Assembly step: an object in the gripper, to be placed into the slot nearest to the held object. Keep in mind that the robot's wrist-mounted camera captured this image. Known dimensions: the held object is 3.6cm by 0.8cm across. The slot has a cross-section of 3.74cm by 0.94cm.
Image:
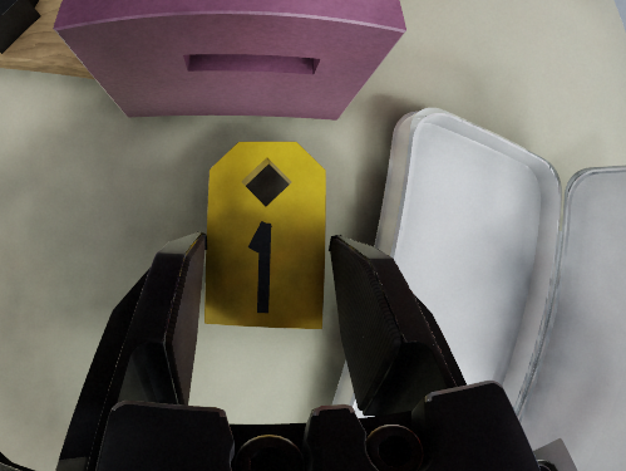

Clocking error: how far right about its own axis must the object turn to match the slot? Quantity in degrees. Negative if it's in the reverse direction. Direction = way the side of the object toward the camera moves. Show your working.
Across its leading end, its midline runs from (236, 145) to (301, 145)
Matched to the slot, that would run from (235, 143) to (300, 146)
So it's rolled about 9° left
Answer: 9
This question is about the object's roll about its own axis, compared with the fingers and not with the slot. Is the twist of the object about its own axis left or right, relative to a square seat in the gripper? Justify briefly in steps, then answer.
Across its leading end, its midline runs from (236, 145) to (301, 145)
Square in the fingers, that would run from (235, 143) to (300, 146)
So it's rolled about 9° left
Answer: left
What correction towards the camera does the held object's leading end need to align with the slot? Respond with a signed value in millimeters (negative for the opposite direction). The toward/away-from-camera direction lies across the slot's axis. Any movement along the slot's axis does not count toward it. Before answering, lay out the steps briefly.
Leading end at (268, 144), slot at (251, 63)
Gap along the axis ≈ 18.2 mm
Pushed straight in, it lands at (268, 94)
Its miss has a component of 30.4 px away from the camera
Scale that way ≈ 1.49 px/mm
Offset = 30.4 / 1.49 = 20.4 mm
Answer: 20.4
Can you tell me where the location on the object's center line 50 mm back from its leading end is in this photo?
(264, 302)
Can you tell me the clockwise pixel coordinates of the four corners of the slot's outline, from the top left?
(182, 54), (320, 58), (313, 74), (187, 71)
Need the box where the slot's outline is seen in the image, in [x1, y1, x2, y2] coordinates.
[182, 54, 320, 74]
